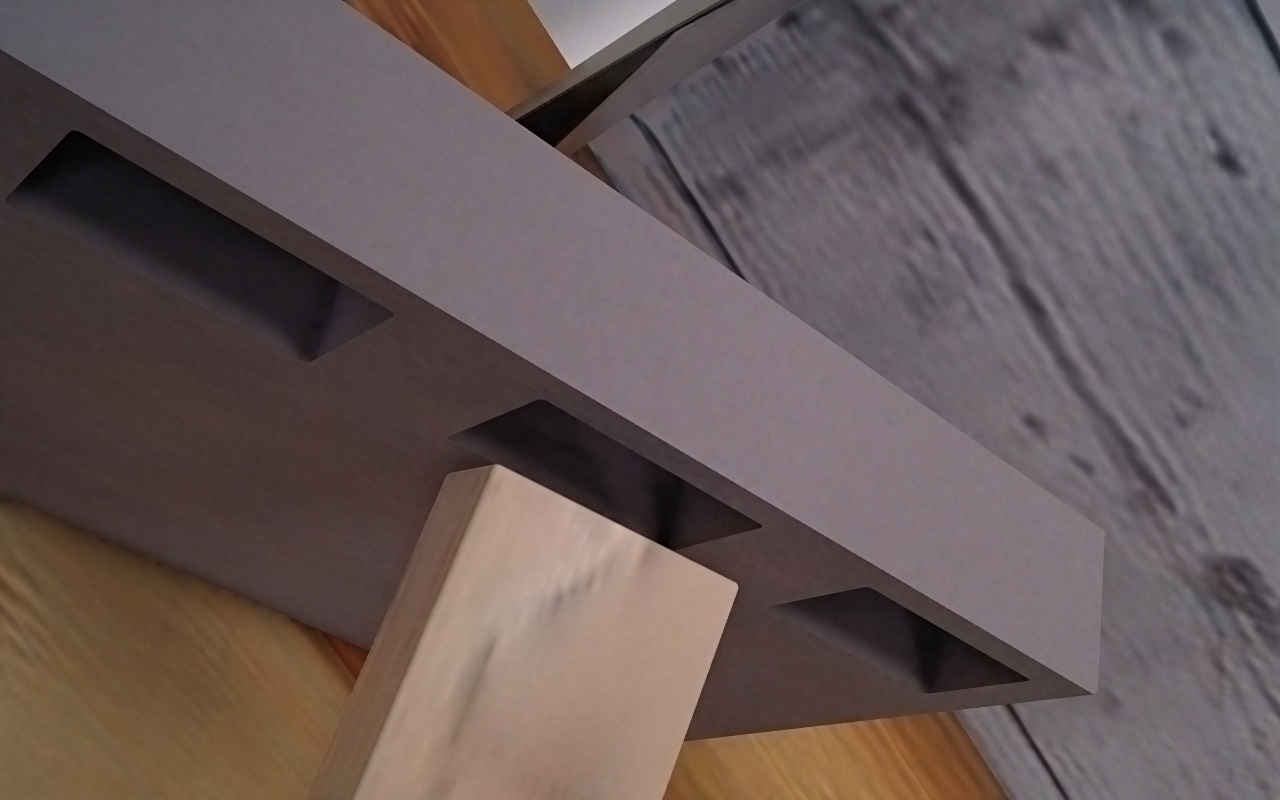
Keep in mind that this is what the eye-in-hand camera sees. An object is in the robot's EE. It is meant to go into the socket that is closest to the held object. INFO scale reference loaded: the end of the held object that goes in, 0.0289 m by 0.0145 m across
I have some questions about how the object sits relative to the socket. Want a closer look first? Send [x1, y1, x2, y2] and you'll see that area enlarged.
[190, 100, 890, 800]
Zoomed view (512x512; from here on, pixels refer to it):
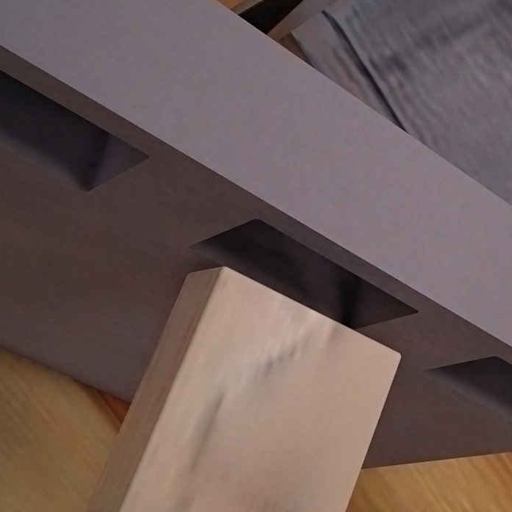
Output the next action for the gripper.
Tilt the object's rear end 9° right and 11° toward the camera, pivoting on its leading end. Turn it 10° clockwise, as seen from its rear end. Move the object 1.9 mm away from the camera. Then slide it straight in.
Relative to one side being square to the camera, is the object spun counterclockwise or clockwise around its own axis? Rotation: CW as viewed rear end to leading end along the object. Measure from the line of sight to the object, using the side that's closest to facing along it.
Clockwise
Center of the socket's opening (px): (305, 280)
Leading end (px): (295, 312)
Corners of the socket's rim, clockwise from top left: (187, 247), (257, 217), (420, 312), (345, 331)
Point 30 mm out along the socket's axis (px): (258, 485)
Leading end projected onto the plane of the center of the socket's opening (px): (303, 273)
